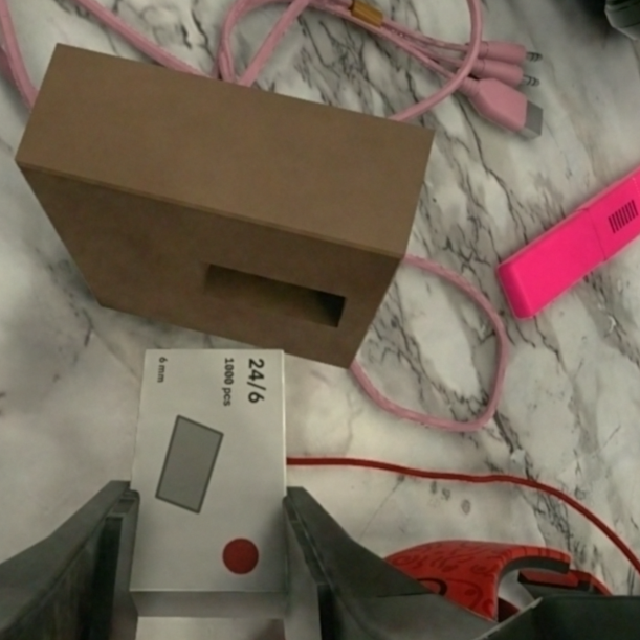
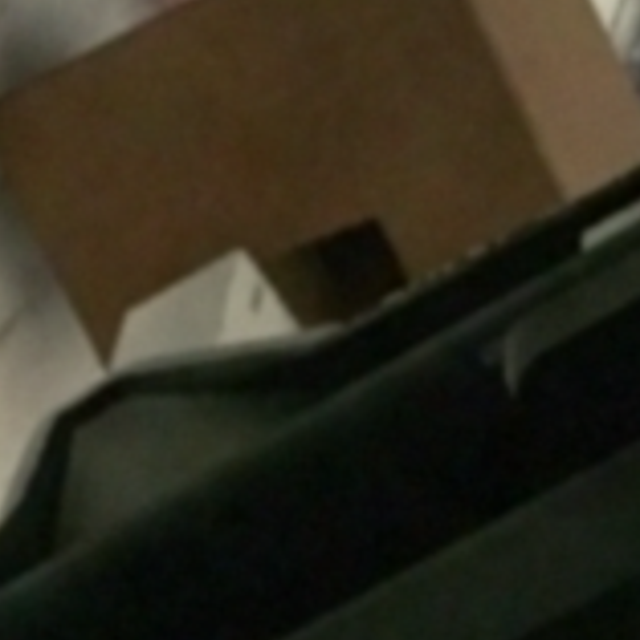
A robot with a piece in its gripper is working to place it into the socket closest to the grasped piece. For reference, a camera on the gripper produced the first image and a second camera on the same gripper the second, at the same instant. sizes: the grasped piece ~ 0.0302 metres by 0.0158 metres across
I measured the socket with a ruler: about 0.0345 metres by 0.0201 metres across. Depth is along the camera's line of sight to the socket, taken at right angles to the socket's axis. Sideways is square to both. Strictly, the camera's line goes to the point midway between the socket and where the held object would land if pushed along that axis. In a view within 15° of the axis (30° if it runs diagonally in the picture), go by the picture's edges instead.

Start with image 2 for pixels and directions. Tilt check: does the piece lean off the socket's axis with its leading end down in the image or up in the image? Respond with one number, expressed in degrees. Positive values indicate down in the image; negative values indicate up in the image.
-19

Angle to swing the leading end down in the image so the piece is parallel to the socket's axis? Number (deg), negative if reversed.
19

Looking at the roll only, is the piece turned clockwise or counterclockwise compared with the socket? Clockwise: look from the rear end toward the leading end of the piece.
Counterclockwise

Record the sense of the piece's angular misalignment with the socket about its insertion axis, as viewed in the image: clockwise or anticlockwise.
anticlockwise

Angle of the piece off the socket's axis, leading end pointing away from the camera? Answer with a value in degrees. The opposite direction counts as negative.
17

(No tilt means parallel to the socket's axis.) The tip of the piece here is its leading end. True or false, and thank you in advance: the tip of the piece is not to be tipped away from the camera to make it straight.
True

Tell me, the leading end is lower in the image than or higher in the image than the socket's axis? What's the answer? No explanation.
Higher

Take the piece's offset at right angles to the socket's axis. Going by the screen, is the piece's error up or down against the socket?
The error is up on the screen.
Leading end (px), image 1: (215, 369)
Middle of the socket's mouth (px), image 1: (269, 295)
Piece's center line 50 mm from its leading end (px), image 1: (206, 581)
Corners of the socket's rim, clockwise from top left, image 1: (193, 259), (348, 297), (337, 328), (200, 293)
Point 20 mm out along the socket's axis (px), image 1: (246, 376)
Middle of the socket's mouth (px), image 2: (375, 365)
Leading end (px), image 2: (257, 379)
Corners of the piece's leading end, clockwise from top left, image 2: (127, 311), (241, 246), (386, 447), (273, 505)
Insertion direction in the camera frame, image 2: [0.52, -0.34, 0.78]
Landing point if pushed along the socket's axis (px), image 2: (340, 314)
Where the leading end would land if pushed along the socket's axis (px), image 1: (238, 290)

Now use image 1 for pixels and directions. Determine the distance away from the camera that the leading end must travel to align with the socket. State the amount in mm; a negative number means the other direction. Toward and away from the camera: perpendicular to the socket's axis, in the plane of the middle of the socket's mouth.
-2

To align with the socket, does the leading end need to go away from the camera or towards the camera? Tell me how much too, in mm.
Towards, 2 mm
